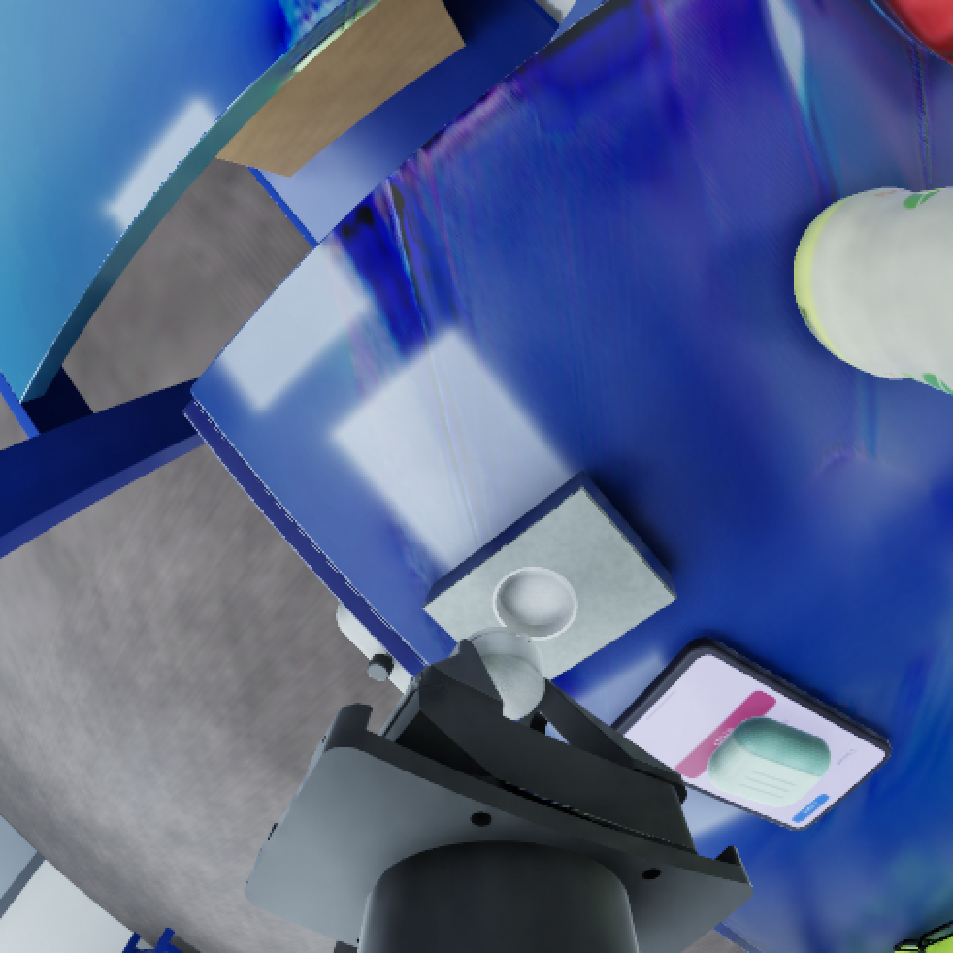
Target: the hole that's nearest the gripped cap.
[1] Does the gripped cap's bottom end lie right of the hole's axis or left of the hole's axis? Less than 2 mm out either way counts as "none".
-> Left

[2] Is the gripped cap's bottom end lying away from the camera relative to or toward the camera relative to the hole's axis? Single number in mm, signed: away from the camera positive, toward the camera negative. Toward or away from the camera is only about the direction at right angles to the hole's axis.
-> 6.4

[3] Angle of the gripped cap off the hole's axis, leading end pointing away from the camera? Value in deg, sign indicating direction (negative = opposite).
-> 2
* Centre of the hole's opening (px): (534, 604)
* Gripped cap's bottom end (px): (499, 662)
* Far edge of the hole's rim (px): (528, 636)
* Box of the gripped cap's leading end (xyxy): [456, 626, 543, 696]
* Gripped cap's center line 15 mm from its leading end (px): (499, 688)
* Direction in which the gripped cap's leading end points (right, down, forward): [-0.03, -0.32, 0.95]
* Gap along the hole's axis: 33.7 mm
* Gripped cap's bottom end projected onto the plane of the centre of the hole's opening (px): (510, 614)
